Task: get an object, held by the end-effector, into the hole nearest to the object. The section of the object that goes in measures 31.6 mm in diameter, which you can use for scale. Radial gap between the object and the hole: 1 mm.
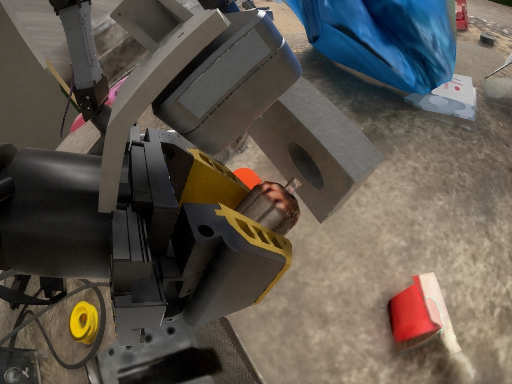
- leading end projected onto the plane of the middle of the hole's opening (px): (307, 173)

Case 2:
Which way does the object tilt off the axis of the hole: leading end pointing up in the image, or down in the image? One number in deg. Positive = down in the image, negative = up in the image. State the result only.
-12

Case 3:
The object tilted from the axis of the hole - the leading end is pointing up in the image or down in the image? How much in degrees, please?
up, 12 degrees

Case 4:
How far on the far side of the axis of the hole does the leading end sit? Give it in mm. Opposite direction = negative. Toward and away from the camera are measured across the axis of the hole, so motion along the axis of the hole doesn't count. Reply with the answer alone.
5.1
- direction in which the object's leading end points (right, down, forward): [0.66, -0.73, -0.19]
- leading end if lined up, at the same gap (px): (295, 172)

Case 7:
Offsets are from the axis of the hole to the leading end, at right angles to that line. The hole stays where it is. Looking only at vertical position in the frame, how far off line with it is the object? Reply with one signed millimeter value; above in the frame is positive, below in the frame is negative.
-4.4 mm
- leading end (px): (298, 180)
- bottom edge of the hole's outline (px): (321, 189)

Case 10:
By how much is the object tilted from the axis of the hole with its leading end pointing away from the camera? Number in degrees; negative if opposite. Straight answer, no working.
-16

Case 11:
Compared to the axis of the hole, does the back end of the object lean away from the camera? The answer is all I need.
yes
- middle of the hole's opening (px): (305, 165)
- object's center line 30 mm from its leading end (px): (264, 215)
